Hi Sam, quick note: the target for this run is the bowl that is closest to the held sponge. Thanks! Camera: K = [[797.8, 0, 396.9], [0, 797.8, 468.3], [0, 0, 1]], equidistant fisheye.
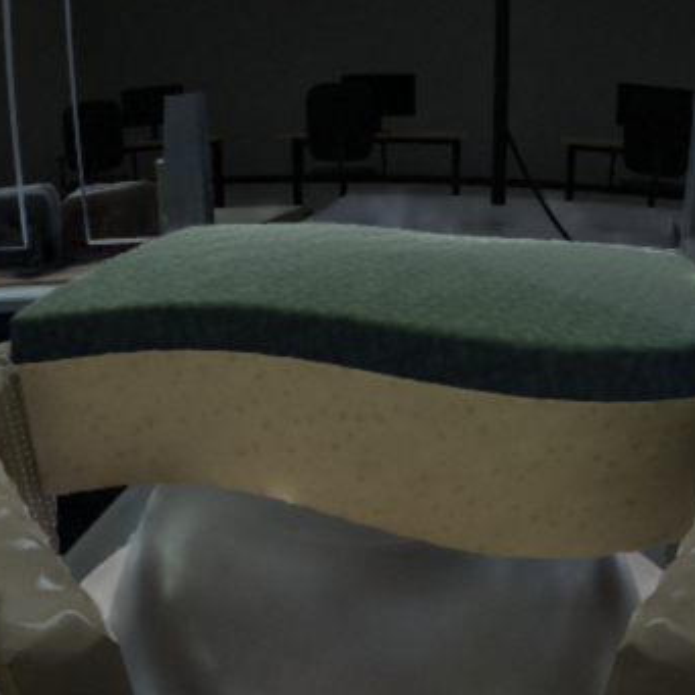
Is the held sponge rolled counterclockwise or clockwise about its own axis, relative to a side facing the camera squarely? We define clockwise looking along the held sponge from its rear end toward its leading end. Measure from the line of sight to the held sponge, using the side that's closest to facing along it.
Clockwise
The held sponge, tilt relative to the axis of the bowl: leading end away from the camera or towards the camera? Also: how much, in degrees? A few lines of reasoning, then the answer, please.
Leading end at (373, 431)
30 mm back along its center line: (372, 263)
If it were straight, that would be at (371, 263)
The difference has a component of 0.3 px away from the camera
At about 1.22 px/mm, that's 0.3 / 1.22 = 0.2 mm
Its rear end leans asin(0.2 / 30) = 0° that way
So: 0°
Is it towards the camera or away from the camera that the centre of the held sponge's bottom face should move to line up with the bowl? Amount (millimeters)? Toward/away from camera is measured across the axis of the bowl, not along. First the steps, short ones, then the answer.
Leading end at (373, 431), bowl at (372, 455)
Gap along the axis ≈ 7.4 mm
Pushed straight on, it lands at (374, 468)
Its miss has a component of 13.2 px towards the camera
Scale that way ≈ 2.38 px/mm
Offset = 13.2 / 2.38 = 5.5 mm
So: Away, 5.5 mm
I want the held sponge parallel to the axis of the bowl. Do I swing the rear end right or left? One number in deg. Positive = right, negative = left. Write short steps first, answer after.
Leading end at (373, 431)
30 mm back along its center line: (372, 263)
If it were straight, that would be at (371, 263)
The difference has a component of 0.8 px right
At about 6.11 px/mm, that's 0.8 / 6.11 = 0.1 mm
Its rear end leans asin(0.1 / 30) = 0° that way
So: 0
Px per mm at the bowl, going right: 5.3
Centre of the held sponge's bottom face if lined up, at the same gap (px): (371, 419)
